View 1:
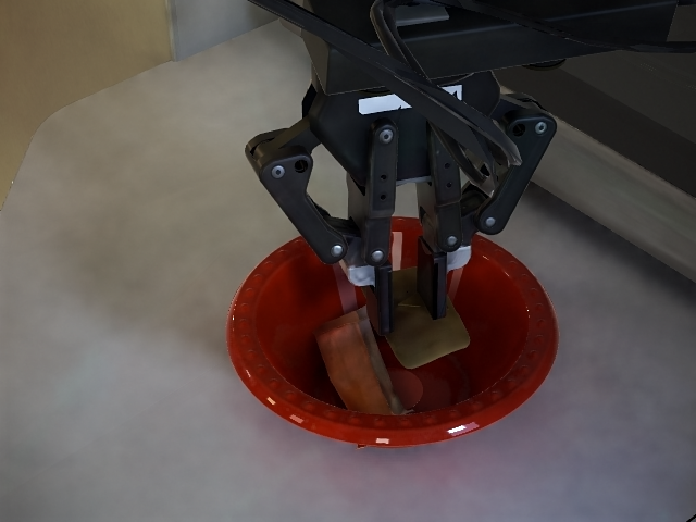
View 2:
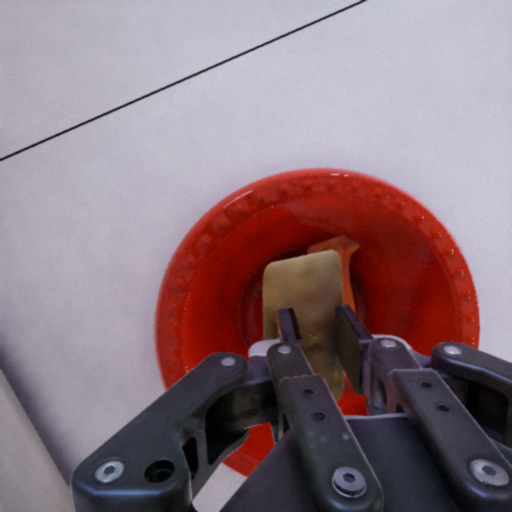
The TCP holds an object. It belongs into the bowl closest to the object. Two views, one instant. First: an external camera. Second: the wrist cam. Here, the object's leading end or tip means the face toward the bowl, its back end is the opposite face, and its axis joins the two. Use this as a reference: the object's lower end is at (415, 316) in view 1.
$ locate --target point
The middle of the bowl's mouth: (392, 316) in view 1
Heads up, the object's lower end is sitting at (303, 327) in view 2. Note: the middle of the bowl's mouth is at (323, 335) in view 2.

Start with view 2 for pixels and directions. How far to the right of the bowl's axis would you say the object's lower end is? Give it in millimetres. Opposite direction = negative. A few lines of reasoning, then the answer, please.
Leading end at (303, 327), bowl at (323, 335)
Gap along the axis ≈ 1.0 mm
Pushed straight in, it lands at (302, 326)
Its miss has a component of 21.3 px to the left
Scale that way ≈ 2.22 px/mm
Offset = 21.3 / 2.22 = 9.6 mm
So: -9.6
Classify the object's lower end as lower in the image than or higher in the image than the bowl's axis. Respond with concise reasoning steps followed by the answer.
Leading end at (303, 327), bowl at (323, 335)
Gap along the axis ≈ 1.0 mm
Pushed straight in, it lands at (302, 326)
Its miss has a component of 8.7 px toward the top of the picture
Scale that way ≈ 2.22 px/mm
Offset = 8.7 / 2.22 = 3.9 mm
So: Higher
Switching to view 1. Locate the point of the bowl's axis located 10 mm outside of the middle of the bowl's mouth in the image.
(392, 300)
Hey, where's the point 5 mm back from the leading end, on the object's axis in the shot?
(415, 308)
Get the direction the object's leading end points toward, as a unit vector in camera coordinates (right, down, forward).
[0.03, 0.78, 0.63]
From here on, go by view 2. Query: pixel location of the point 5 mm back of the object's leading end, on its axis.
(305, 330)
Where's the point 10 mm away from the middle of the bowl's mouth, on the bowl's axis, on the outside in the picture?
(329, 341)
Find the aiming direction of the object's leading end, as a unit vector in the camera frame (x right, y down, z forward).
[-0.08, -0.09, 0.99]
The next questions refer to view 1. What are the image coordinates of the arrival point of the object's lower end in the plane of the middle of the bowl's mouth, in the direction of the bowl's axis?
(415, 318)
